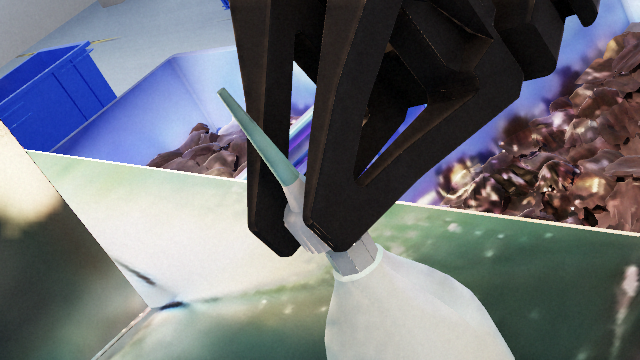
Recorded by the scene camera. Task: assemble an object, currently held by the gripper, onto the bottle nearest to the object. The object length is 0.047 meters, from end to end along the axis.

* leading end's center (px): (330, 230)
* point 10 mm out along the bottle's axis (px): (324, 207)
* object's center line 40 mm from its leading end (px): (238, 112)
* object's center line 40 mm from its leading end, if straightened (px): (249, 100)
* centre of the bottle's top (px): (343, 237)
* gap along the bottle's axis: 3.1 mm

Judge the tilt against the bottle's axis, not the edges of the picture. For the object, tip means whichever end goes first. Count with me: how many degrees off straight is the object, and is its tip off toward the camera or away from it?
4 degrees, away from the camera.

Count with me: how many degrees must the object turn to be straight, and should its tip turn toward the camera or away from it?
4 degrees, toward the camera.
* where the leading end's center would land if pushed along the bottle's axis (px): (336, 239)
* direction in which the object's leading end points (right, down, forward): [0.53, 0.69, 0.49]
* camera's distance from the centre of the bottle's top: 19.3 cm

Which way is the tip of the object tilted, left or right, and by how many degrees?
Right, 5 degrees

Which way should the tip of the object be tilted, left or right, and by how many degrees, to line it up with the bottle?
Left, 5 degrees

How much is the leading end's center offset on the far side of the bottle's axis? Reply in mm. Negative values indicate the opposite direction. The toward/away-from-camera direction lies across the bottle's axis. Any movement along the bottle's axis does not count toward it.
1.1

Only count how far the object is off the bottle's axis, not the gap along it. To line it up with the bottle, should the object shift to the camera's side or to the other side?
the camera's side
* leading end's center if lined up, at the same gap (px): (337, 228)
